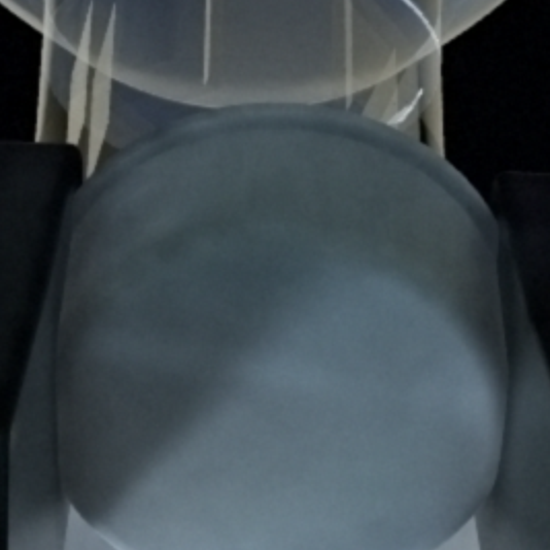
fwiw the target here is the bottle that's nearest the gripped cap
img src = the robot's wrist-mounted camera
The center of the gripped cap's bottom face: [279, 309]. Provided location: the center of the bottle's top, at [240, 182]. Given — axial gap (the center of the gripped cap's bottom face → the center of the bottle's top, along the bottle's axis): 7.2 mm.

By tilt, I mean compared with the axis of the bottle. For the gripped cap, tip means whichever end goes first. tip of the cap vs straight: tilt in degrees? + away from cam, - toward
+26°
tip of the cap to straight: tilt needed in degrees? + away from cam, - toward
-26°
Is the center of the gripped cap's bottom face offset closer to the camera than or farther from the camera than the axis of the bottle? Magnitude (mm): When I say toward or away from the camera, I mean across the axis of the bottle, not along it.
3.1 mm farther
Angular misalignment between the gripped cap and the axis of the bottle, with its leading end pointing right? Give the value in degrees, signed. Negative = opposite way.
1
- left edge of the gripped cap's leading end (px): [39, 304]
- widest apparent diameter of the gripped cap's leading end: 477 px
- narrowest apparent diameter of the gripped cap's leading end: 388 px
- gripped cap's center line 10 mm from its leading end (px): [277, 410]
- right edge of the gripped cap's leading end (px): [515, 314]
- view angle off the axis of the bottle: 57°
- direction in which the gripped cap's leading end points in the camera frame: [-0.03, -0.59, 0.81]
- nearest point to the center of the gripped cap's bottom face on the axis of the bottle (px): [238, 284]
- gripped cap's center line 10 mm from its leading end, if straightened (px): [278, 457]
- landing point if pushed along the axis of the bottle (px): [279, 209]
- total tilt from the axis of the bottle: 26°
